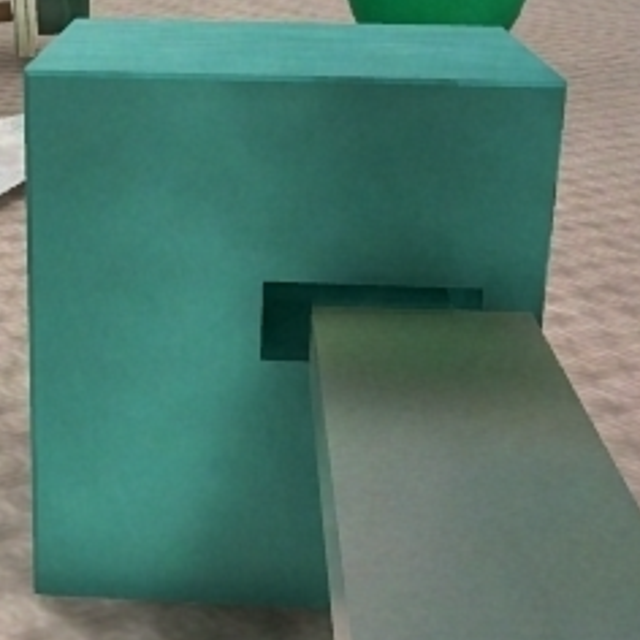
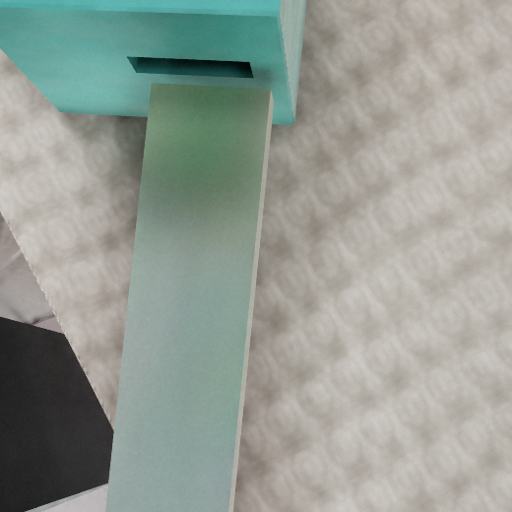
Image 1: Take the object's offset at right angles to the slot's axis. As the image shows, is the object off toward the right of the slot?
Yes

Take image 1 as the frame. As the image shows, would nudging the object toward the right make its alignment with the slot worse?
Yes

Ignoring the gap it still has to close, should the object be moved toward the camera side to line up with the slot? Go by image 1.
Yes

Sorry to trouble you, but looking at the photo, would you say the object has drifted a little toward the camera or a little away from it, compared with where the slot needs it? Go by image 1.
away

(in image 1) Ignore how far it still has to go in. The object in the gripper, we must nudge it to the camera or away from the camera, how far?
To the camera, 1.8 mm.
